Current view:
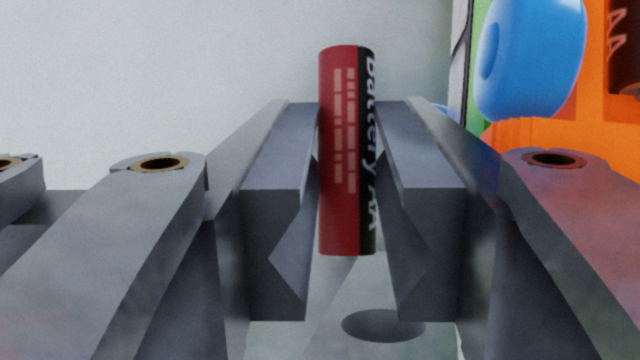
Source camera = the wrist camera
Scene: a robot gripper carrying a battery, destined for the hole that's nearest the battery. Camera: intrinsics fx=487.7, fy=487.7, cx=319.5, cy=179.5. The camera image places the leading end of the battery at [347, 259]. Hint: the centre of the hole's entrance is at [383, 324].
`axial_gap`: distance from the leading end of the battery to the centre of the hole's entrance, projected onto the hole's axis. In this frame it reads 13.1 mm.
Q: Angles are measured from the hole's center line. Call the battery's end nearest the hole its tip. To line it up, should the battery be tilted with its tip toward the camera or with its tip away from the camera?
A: Tilt it 12° with its tip away from the camera.
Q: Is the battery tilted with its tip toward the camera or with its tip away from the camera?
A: It's tilted 12° with its tip toward the camera.
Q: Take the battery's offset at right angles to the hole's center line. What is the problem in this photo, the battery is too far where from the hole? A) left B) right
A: A
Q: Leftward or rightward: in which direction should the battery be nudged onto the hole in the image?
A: Rightward
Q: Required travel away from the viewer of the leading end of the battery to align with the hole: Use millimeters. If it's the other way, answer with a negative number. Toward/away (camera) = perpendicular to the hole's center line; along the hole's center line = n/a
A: -6.6
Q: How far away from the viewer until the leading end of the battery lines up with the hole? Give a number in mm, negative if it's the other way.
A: -6.6
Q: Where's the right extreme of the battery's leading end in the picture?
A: [376, 259]
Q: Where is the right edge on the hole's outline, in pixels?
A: [425, 324]
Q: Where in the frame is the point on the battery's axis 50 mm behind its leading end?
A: [345, 54]
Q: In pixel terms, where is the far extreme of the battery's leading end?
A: [348, 257]
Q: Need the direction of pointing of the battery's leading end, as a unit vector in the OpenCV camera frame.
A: [0.00, 1.00, -0.09]
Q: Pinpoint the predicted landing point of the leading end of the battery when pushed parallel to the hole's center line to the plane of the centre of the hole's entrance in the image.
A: [348, 313]
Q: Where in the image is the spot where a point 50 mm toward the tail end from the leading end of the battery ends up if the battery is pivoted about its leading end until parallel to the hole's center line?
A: [343, 43]
